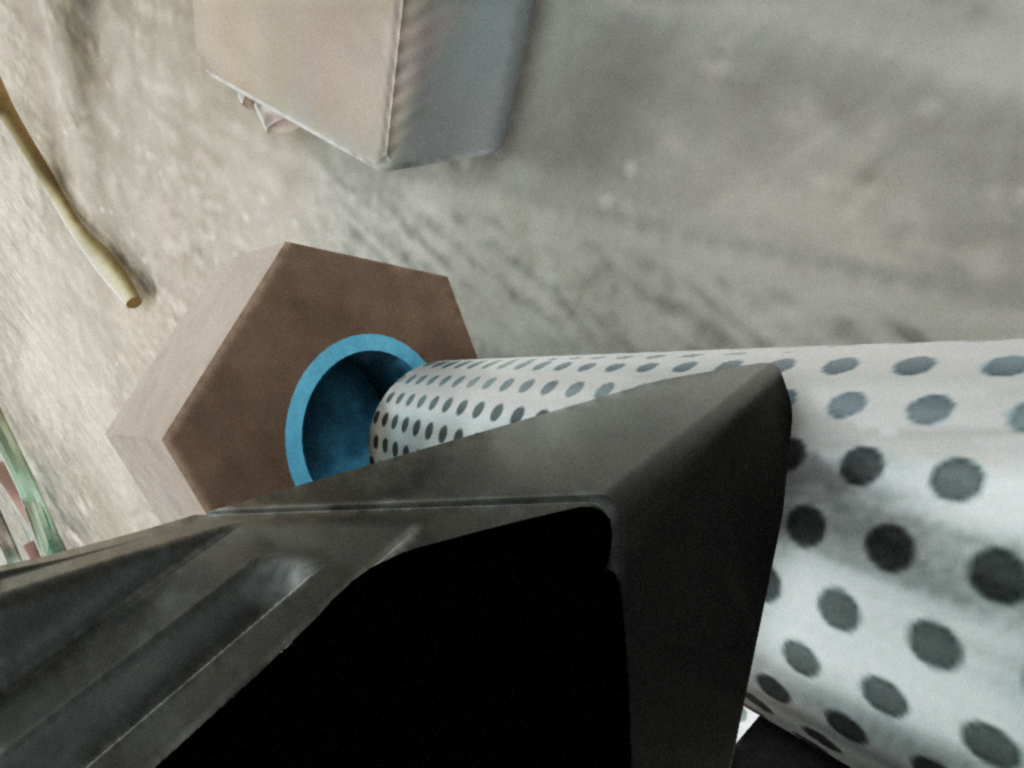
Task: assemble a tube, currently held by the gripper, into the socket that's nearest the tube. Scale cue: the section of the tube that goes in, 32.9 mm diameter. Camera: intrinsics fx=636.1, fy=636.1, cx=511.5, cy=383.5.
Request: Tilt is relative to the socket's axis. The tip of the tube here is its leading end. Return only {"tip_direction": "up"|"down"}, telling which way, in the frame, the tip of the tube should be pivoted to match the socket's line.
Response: {"tip_direction": "down"}
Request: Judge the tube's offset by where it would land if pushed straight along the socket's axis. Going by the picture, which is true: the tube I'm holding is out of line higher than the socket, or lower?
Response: lower
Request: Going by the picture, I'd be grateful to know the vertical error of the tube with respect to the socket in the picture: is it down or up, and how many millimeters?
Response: Down, 1.1 mm
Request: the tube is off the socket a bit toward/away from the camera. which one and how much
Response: away, 7.6 mm
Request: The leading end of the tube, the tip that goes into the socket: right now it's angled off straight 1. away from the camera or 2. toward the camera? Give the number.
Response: 1
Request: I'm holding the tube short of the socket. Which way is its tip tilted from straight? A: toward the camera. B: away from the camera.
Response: B
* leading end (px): (448, 442)
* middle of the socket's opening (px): (375, 432)
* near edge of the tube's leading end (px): (368, 435)
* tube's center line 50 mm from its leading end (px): (601, 480)
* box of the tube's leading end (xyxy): [368, 360, 519, 523]
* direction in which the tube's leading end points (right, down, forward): [-0.49, -0.02, 0.87]
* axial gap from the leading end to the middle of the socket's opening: 13.9 mm
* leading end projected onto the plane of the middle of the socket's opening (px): (403, 439)
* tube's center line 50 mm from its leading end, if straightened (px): (681, 457)
